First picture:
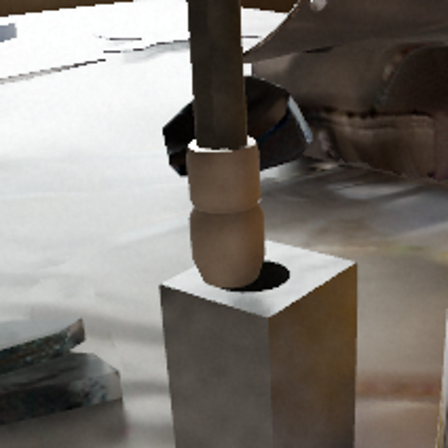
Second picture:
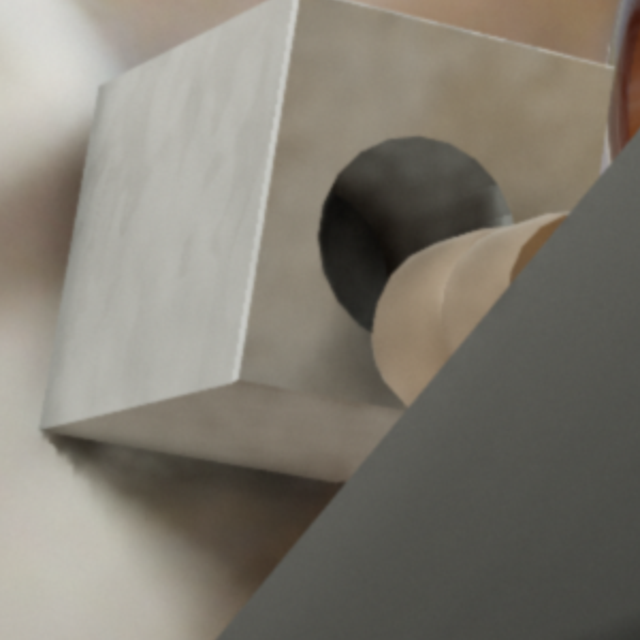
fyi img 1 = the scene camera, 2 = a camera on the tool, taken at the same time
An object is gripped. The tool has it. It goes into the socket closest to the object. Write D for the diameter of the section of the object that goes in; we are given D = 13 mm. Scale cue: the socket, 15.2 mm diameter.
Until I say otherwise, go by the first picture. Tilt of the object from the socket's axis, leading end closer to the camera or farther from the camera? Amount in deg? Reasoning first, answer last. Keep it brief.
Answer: Leading end at x=230, y=282
30 mm back along its center line: x=220, y=118
If it were straight, that would be at x=221, y=118
The difference has a component of 0.3 px farther from the camera
At about 1.29 px/mm, that's 0.3 / 1.29 = 0.2 mm
Its tail end leans asin(0.2 / 30) = 0° that way
=> 0°
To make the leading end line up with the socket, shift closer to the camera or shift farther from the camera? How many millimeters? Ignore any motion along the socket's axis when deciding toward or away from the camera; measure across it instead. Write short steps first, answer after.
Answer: The first picture: leading end at x=230, y=282, socket at x=250, y=275
The second picture: leading end at x=431, y=342, socket at x=418, y=241
Let g be the gap along the axis, d the offset away from the first picture's camera, and s the offset to the right in the first picture
s ≈ -3.7 mm
In the first picture it looks -1.0 mm out along the axis: 0.91 g + 0.4 d + 0.01 s = -1.0
In the second picture it looks 7.1 mm across the axis (down is positive): -0.97 d - 0.22 s = 7.1
Solving: g = 1.8 mm, d = -6.5 mm
=> farther, 6.5 mm
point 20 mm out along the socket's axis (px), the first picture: x=245, y=173
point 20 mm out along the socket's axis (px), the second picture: x=538, y=204
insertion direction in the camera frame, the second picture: [-0.52, 0.16, 0.84]
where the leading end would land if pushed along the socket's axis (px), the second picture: x=421, y=344
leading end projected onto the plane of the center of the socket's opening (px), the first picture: x=231, y=290
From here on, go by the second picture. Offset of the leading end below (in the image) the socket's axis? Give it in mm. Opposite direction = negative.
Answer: 7.2
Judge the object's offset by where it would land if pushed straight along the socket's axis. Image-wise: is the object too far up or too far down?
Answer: Too far down
